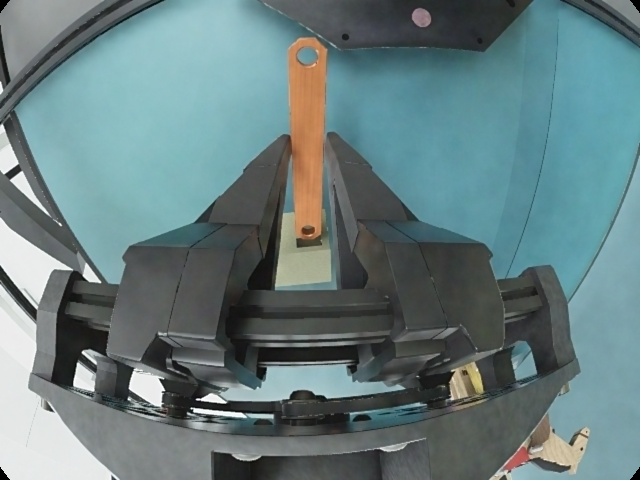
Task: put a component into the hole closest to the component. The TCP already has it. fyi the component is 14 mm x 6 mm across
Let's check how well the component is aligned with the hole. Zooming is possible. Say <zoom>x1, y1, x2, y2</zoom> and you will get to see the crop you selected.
<zoom>250, 160, 370, 280</zoom>
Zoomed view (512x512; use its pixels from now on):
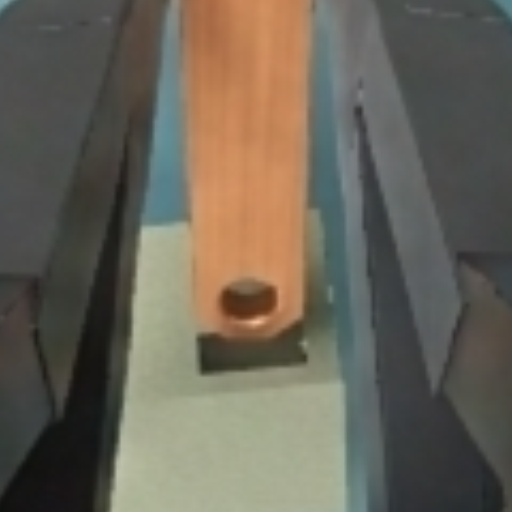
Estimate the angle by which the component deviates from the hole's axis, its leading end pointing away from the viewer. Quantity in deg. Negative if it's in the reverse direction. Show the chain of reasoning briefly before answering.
Leading end at x=248, y=323
30 mm back along its center line: x=246, y=146
If it were straight, that would be at x=227, y=175
The difference has a component of 28.2 px away from the viewer
At about 6.36 px/mm, that's 28.2 / 6.36 = 4.4 mm
Its back end leans asin(4.4 / 30) = 8° that way, so its leading end points toward the viewer
So: -8
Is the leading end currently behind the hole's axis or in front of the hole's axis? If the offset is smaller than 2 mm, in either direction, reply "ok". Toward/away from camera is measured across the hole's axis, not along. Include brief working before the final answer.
Leading end at x=248, y=323, hole at x=251, y=349
Gap along the axis ≈ 2.4 mm
Pushed straight in, it lands at x=250, y=333
Its miss has a component of 16.1 px away from the viewer
Scale that way ≈ 6.13 px/mm
Offset = 16.1 / 6.13 = 2.6 mm
So: Behind
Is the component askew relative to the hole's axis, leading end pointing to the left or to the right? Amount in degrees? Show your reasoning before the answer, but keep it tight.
Leading end at x=248, y=323
30 mm back along its center line: x=246, y=146
If it were straight, that would be at x=227, y=175
The difference has a component of 23.6 px to the right
At about 8.68 px/mm, that's 23.6 / 8.68 = 2.7 mm
Its back end leans asin(2.7 / 30) = 5° that way, so its leading end points to the left
So: Left, 5 degrees
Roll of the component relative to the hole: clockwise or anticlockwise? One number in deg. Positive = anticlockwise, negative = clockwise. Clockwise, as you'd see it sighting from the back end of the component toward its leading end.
-2
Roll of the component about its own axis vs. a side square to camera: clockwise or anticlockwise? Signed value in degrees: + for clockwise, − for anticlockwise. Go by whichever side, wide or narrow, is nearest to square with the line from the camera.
-1
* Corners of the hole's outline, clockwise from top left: x=196, y=334, x=303, y=323, x=307, y=364, x=198, y=375
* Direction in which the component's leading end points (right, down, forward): [-0.02, 0.67, 0.74]
